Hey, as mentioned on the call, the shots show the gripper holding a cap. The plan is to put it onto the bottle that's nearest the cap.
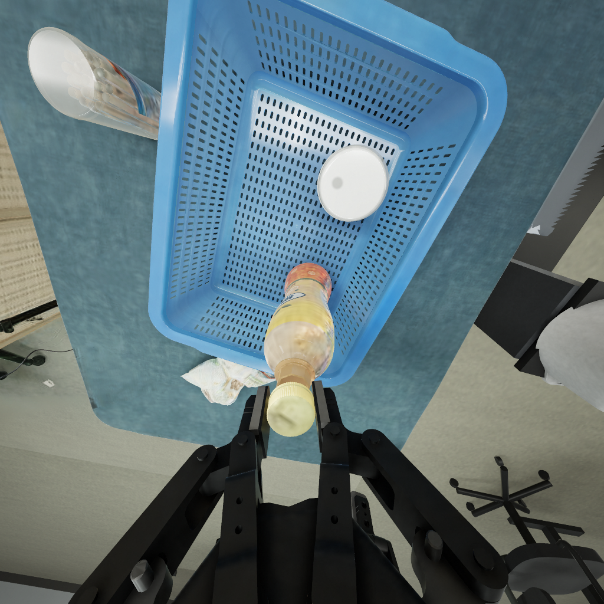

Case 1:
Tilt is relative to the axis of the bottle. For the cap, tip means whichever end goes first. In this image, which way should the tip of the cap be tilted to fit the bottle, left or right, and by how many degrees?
Right, 4 degrees

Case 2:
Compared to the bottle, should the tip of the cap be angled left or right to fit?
Right.

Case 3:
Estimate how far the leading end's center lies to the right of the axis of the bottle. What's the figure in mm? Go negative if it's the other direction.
+0.4

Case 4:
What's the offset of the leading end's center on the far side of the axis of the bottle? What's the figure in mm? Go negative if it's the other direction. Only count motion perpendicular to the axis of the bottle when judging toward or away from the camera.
-1.8

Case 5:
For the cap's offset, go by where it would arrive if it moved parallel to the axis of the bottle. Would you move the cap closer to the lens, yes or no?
No

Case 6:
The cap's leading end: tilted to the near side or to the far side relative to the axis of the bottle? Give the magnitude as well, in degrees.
14° to the far side

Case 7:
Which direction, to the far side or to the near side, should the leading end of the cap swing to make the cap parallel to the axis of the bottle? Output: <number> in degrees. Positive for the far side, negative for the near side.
-14

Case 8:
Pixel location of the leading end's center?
[291, 402]

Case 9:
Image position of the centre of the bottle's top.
[292, 387]

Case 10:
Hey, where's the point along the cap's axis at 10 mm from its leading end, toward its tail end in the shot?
[291, 412]

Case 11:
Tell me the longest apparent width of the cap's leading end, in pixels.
46

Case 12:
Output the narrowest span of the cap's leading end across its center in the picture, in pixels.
41

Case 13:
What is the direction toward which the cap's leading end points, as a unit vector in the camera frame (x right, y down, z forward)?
[-0.04, -0.20, 0.98]

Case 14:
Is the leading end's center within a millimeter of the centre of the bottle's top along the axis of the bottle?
no

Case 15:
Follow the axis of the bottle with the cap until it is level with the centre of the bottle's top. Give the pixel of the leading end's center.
[293, 385]

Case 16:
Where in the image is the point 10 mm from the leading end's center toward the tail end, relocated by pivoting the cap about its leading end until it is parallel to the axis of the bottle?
[289, 415]
